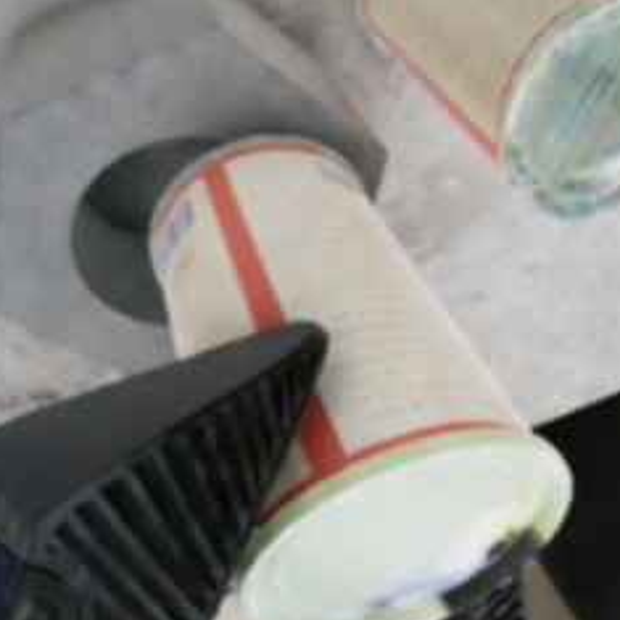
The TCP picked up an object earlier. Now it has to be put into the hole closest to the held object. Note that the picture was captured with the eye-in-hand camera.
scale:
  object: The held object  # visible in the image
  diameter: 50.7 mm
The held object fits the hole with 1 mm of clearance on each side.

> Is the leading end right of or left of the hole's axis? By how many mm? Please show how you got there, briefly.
Leading end at (261, 234), hole at (185, 239)
Gap along the axis ≈ 4.3 mm
Pushed straight in, it lands at (257, 224)
Its miss has a component of 73.2 px right
Scale that way ≈ 4.35 px/mm
Offset = 73.2 / 4.35 = 16.8 mm
Final answer: Right, 16.8 mm
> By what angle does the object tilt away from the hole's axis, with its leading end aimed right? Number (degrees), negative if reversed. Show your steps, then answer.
Leading end at (261, 234)
50 mm back along its center line: (330, 388)
If it were straight, that would be at (325, 393)
The difference has a component of 5.7 px right
At about 5.71 px/mm, that's 5.7 / 5.71 = 1.0 mm
Its back end leans asin(1.0 / 50) = 1° that way, so its leading end points left
Final answer: -1
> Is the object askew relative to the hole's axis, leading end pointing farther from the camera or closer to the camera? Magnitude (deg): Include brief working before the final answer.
Leading end at (261, 234)
50 mm back along its center line: (330, 388)
If it were straight, that would be at (325, 393)
The difference has a component of 3.5 px closer to the camera
At about 3.62 px/mm, that's 3.5 / 3.62 = 1.0 mm
Its back end leans asin(1.0 / 50) = 1° that way, so its leading end points farther from the camera
Final answer: Farther, 1 deg
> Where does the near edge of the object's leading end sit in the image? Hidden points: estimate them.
(235, 139)
